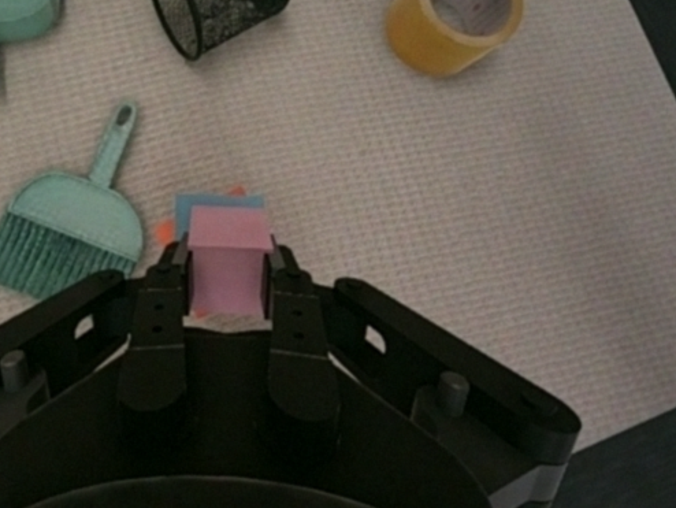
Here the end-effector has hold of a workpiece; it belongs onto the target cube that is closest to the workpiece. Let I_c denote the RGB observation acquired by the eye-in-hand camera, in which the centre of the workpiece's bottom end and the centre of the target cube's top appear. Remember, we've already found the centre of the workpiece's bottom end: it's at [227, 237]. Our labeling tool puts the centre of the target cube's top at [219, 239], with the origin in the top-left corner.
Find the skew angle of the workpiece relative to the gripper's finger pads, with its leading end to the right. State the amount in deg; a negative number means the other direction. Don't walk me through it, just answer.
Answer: 0
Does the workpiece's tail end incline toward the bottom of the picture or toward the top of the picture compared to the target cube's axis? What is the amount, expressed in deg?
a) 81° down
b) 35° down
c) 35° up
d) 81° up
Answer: b
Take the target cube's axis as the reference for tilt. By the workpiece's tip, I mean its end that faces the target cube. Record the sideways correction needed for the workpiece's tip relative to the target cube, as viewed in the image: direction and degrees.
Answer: Left, 7°
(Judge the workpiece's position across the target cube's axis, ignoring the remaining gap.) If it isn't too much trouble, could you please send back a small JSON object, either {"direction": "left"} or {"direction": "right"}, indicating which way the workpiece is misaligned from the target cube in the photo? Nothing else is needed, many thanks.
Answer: {"direction": "right"}
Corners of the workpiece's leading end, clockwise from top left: [192, 205], [264, 207], [259, 267], [193, 264]
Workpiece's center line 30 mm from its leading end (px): [226, 274]
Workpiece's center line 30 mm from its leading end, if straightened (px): [236, 233]
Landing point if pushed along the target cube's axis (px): [224, 238]
